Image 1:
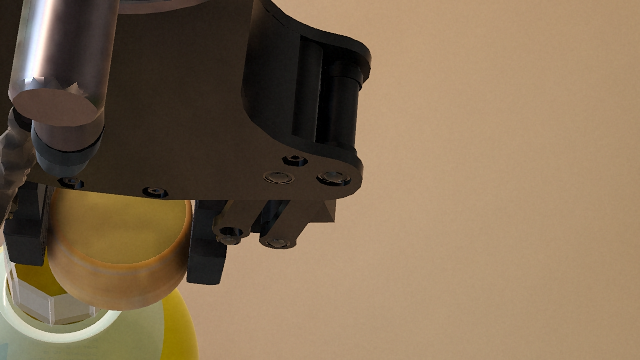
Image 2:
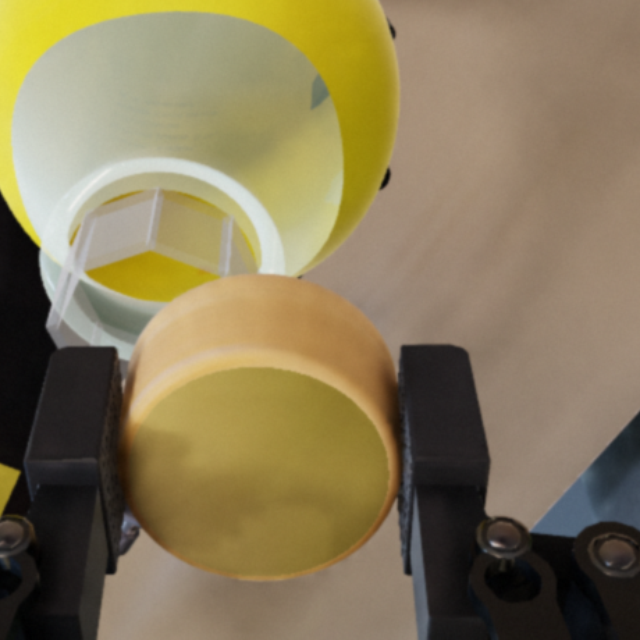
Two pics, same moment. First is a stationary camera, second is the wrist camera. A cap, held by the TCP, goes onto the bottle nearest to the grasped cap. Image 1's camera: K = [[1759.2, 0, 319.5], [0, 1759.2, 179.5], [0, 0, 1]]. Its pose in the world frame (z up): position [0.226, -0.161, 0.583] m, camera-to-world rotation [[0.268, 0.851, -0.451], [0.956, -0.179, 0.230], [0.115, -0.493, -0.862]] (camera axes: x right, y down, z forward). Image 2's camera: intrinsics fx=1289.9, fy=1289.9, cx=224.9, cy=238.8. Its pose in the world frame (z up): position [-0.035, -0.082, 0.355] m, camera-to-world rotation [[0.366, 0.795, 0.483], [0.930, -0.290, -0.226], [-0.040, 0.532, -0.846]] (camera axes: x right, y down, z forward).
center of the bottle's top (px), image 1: [61, 250]
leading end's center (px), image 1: [119, 249]
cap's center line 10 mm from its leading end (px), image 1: [120, 225]
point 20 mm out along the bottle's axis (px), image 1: [59, 207]
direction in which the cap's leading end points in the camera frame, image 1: [-0.12, 0.56, 0.82]
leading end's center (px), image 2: [261, 389]
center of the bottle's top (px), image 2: [153, 330]
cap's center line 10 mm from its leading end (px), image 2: [259, 440]
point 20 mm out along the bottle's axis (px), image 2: [137, 439]
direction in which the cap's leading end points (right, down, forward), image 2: [0.04, -0.46, 0.89]
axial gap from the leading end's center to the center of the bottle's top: 8.3 mm
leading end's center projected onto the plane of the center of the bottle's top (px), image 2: [262, 346]
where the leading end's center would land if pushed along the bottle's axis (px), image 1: [118, 267]
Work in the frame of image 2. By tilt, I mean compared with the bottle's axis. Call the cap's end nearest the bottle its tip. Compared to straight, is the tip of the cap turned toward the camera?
No
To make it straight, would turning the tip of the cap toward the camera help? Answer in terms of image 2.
Yes
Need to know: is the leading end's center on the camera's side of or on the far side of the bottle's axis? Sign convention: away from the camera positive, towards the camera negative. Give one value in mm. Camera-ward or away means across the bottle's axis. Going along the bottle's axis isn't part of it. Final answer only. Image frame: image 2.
+1.0
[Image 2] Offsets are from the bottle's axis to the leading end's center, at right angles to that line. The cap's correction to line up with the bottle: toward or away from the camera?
Toward
